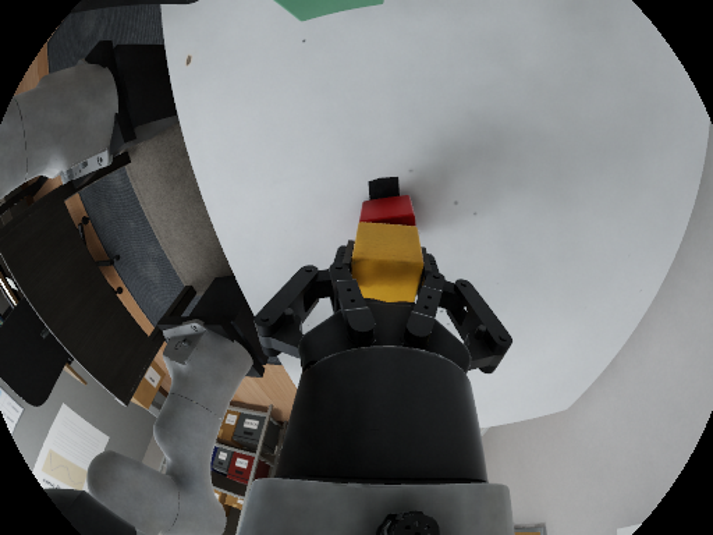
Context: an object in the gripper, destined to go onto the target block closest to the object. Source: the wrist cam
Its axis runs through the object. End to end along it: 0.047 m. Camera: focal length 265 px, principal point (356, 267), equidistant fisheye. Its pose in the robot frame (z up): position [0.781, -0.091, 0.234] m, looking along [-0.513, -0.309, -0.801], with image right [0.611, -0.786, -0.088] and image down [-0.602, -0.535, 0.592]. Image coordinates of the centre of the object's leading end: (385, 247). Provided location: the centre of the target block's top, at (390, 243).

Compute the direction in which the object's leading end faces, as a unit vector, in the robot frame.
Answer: [0.06, 0.04, -1.00]

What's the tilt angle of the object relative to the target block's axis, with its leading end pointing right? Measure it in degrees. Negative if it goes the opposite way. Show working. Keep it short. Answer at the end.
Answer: Leading end at (385, 247)
30 mm back along its center line: (385, 270)
If it were straight, that would be at (385, 268)
The difference has a component of 0.5 px left
At about 1.35 px/mm, that's 0.5 / 1.35 = 0.4 mm
Its tail end leans asin(0.4 / 30) = 1° that way, so its leading end points right
=> 1

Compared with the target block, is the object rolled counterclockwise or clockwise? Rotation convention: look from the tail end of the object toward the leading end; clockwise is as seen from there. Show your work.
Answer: Across its leading end, its midline runs from (357, 245) to (413, 249)
Matched to the target block, that would run from (358, 250) to (413, 244)
So it's rolled about 13° clockwise
=> clockwise

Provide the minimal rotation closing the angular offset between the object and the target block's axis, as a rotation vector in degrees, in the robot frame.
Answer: [-2, 3, 0]

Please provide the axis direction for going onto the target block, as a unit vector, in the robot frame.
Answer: [0.00, 0.00, -1.00]

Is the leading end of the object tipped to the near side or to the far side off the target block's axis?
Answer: near side

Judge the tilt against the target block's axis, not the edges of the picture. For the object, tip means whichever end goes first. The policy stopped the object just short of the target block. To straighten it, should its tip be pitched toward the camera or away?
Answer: Its tip should be pitched away from the camera.

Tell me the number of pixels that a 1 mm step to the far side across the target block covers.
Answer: 1.0

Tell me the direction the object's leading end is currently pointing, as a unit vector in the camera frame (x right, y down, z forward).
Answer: [0.10, -0.65, 0.76]

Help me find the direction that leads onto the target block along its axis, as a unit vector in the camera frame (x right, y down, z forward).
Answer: [0.09, -0.59, 0.80]

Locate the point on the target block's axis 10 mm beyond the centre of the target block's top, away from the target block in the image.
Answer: (390, 249)

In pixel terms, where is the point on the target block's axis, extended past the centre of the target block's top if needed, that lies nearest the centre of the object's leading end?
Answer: (390, 247)

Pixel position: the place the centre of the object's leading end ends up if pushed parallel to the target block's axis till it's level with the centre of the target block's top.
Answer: (385, 243)
